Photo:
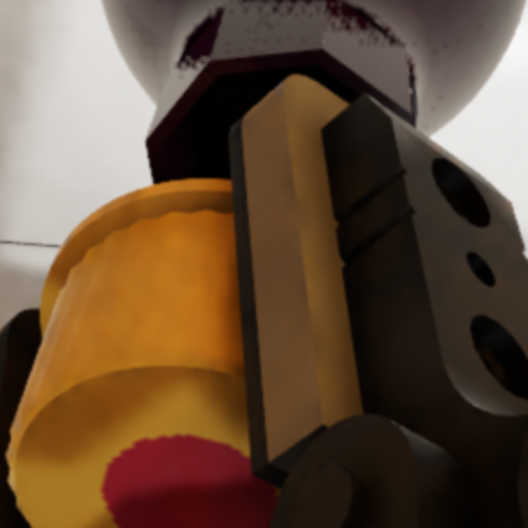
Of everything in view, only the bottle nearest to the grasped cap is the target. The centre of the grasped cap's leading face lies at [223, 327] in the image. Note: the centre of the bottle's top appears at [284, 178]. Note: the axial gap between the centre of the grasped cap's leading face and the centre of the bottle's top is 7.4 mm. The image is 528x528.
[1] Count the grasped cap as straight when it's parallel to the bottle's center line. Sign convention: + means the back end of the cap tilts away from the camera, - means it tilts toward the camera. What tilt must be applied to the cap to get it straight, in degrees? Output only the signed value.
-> -9

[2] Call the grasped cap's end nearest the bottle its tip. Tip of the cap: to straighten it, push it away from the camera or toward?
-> Away

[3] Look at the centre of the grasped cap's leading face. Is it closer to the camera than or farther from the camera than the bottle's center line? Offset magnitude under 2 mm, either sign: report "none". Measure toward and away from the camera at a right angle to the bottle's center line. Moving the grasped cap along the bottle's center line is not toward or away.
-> Farther

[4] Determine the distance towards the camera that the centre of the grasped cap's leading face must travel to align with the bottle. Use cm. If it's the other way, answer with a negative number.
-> 1.2

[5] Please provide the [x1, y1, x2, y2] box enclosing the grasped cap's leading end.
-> [45, 178, 407, 457]

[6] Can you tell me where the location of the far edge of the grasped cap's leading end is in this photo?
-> [206, 454]

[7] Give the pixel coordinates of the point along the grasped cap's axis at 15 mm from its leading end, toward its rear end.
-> [199, 451]

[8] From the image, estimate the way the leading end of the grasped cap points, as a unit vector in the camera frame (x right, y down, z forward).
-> [0.11, -0.53, 0.84]

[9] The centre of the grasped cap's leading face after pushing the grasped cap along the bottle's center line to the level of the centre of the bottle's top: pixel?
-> [230, 285]

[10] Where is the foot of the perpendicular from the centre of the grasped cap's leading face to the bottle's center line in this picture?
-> [279, 216]

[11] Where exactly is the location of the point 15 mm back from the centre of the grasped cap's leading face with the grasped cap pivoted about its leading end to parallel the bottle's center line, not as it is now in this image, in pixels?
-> [206, 429]
